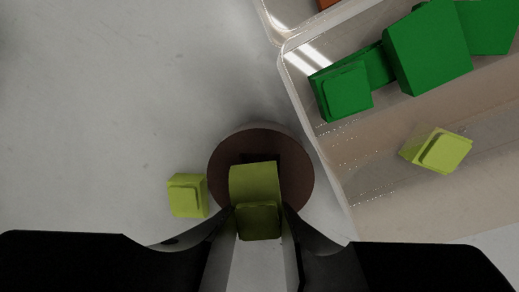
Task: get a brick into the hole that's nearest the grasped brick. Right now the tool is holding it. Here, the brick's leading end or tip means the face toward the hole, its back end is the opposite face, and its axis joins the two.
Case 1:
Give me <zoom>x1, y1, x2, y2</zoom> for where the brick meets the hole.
<zoom>210, 130, 320, 240</zoom>
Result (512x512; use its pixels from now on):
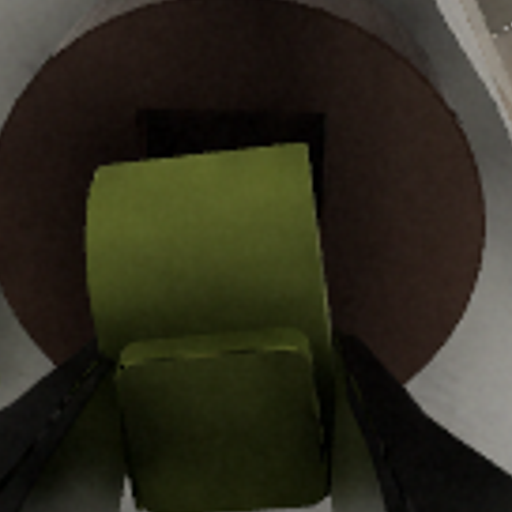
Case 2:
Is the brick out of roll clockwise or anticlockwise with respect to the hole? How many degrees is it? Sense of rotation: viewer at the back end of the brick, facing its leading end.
9° anticlockwise
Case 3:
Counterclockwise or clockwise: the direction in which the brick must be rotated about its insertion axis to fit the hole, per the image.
clockwise
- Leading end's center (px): (224, 292)
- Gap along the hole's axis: 18.6 mm
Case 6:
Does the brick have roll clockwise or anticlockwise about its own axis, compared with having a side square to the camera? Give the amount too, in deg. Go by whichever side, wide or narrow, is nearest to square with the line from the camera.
14° anticlockwise
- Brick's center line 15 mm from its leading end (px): (218, 348)
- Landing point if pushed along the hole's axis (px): (232, 233)
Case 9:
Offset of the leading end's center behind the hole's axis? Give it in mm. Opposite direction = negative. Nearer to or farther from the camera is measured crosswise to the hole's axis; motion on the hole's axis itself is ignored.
-0.8
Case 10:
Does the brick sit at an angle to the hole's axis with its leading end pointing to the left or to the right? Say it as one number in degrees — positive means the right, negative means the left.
-1
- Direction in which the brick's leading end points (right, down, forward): [0.05, -0.31, 0.95]
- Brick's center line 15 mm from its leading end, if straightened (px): (217, 350)
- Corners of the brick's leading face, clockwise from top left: (97, 165), (306, 141), (341, 409), (152, 426)
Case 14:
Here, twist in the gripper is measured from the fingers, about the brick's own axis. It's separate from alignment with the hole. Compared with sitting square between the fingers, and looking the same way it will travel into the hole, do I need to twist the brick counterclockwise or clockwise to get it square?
clockwise
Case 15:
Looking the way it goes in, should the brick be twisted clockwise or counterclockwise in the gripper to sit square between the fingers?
It should be twisted clockwise in the gripper.
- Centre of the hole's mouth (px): (230, 237)
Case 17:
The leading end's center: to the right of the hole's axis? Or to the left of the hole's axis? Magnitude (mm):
0.2 mm right
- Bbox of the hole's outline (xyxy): [135, 107, 328, 357]
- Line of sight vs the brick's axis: 32°
